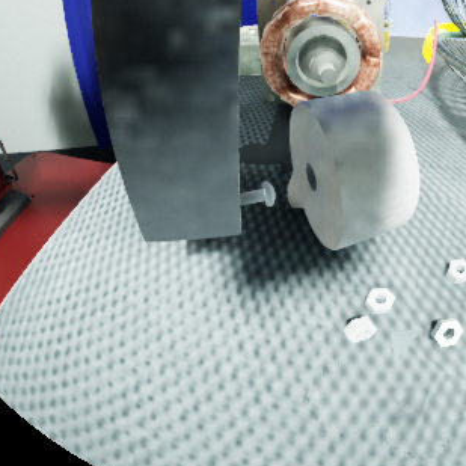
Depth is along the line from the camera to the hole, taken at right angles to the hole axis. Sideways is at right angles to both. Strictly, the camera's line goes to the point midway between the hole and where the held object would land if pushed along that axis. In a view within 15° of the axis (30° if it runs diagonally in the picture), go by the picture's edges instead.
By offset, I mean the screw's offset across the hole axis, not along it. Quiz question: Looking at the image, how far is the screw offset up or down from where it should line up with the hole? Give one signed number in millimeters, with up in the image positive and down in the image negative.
-1.8 mm
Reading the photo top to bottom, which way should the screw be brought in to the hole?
Toward the top
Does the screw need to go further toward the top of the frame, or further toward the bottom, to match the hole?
Further toward the top
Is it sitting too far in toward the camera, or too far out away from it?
Too far out away from it
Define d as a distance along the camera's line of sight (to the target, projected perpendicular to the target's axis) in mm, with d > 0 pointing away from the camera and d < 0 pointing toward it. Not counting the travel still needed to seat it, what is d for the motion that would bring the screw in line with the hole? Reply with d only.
-2.4
